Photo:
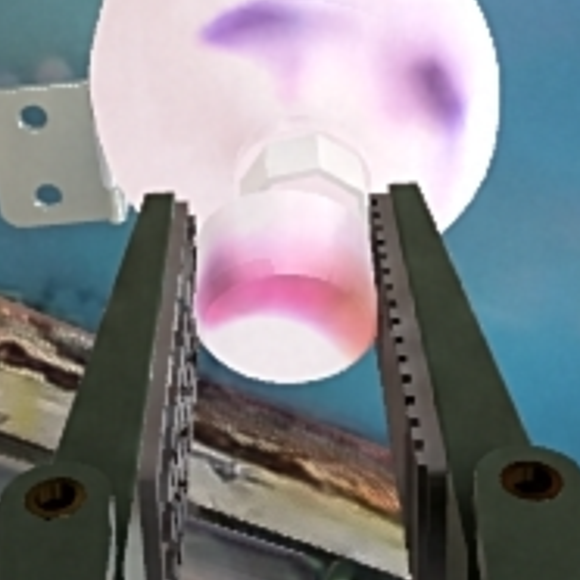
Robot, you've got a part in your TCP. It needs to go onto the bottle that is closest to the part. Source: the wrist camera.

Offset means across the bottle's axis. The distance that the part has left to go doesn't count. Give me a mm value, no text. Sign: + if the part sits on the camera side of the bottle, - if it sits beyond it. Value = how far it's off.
3.2
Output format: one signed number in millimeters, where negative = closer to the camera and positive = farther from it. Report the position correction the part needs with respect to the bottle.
3.2
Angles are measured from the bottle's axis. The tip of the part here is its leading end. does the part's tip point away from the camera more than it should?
no
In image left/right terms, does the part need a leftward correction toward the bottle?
No
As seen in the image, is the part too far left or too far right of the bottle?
Too far left
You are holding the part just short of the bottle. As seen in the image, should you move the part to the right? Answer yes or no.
Yes
